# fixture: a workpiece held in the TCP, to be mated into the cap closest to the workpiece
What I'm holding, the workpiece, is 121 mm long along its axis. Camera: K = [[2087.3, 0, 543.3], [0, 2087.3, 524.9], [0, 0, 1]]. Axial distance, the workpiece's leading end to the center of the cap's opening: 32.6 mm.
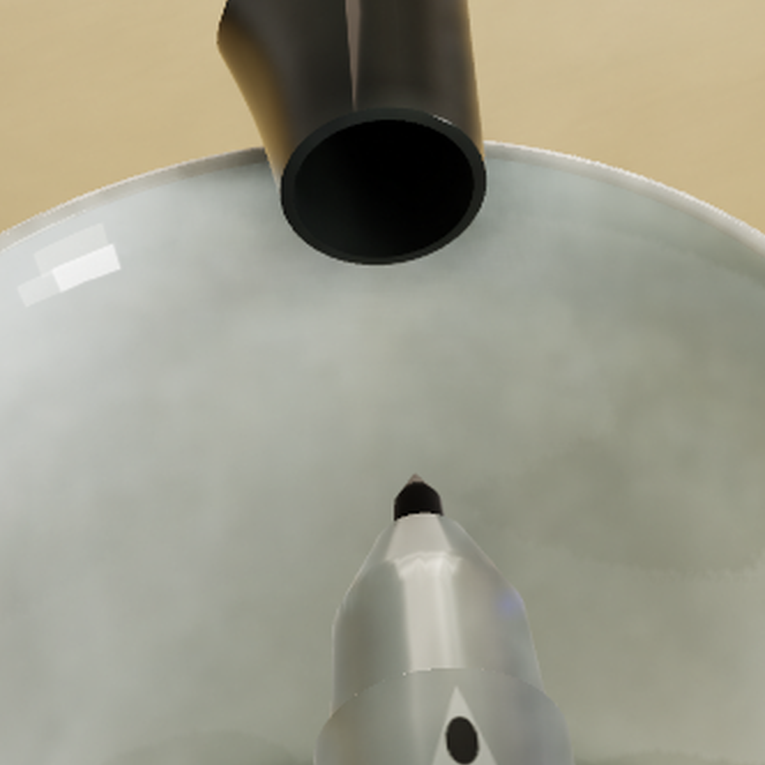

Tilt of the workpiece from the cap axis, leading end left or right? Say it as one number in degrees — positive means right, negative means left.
0

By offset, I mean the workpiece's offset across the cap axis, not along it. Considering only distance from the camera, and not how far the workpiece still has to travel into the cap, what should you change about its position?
Move it farther from the camera

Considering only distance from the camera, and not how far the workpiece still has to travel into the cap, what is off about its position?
It is too close to the camera

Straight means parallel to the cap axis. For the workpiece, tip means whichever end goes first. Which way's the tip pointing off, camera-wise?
Away from the camera.
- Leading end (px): (414, 472)
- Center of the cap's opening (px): (384, 190)
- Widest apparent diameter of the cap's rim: 180 px
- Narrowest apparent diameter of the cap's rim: 135 px
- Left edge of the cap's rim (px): (294, 199)
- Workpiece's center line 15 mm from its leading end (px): (431, 638)
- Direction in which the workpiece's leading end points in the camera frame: [-0.11, -0.70, 0.71]
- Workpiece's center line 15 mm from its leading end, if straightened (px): (434, 652)
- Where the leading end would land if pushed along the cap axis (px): (380, 155)
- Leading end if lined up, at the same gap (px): (418, 506)
